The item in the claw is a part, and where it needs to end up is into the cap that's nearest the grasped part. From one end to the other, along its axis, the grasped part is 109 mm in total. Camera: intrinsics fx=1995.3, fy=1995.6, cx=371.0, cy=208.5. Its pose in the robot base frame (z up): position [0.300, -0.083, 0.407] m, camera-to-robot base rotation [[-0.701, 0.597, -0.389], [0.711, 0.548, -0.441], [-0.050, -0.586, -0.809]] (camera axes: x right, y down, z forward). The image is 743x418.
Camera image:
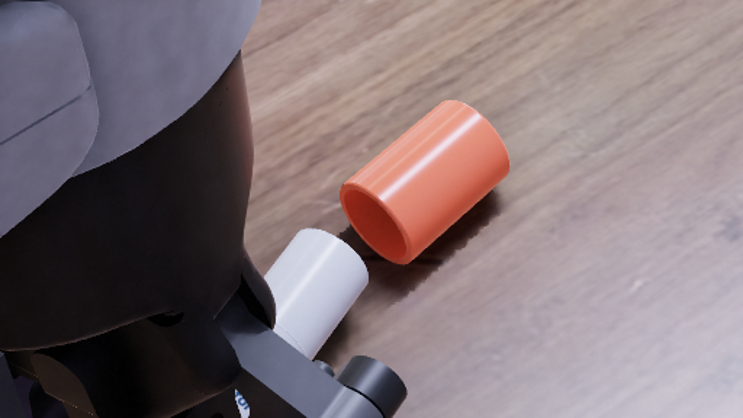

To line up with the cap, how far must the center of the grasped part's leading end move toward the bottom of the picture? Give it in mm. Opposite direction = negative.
0.4

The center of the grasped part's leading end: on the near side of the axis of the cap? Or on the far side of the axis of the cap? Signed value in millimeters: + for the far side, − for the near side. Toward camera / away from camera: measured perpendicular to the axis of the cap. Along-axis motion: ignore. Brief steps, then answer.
Leading end at x=332, y=258, cap at x=374, y=224
Gap along the axis ≈ 15.3 mm
Pushed straight in, it lands at x=377, y=220
Its miss has a component of 4.6 px to the near side
Scale that way ≈ 1.59 px/mm
Offset = 4.6 / 1.59 = 2.9 mm
=> -2.9

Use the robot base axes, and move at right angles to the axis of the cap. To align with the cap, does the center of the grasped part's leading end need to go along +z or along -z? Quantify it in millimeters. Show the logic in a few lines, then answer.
Move toward the bottom of the picture ≈ 0.4 mm, along [0.00, 0.88, -0.47]
Move to the far side ≈ 2.9 mm, along [0.00, -0.47, -0.88]
z: 0.4 × -0.47 + 2.9 × -0.88 = -2.7 mm
=> 2.7 mm -z

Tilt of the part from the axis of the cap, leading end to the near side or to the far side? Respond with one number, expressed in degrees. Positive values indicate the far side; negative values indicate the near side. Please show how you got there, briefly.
If it were straight, the part would be seen about 69° from end-on
It's seen about 61° from end-on
Its tail end leans 69 - 61 = 8° to the near side, so its leading end points to the far side
=> 8

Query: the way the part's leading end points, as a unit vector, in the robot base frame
[-0.97, -0.23, -0.03]

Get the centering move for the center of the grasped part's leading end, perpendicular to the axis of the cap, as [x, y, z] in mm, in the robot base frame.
[0.0, -1.0, -2.8]

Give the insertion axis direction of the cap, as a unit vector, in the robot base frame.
[-1.00, 0.00, 0.00]

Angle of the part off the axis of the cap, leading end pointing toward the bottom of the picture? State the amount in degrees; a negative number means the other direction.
-11

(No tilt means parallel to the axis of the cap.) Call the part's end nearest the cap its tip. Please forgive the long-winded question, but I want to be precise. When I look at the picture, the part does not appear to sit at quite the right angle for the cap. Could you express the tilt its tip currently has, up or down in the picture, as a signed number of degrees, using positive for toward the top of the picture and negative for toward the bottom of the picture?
+11°

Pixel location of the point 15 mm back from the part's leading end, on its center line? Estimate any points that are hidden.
x=298, y=303

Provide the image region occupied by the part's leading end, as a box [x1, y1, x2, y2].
[296, 227, 369, 289]

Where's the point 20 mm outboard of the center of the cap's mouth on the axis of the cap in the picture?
x=316, y=274

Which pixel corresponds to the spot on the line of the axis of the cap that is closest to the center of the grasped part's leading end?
x=330, y=263
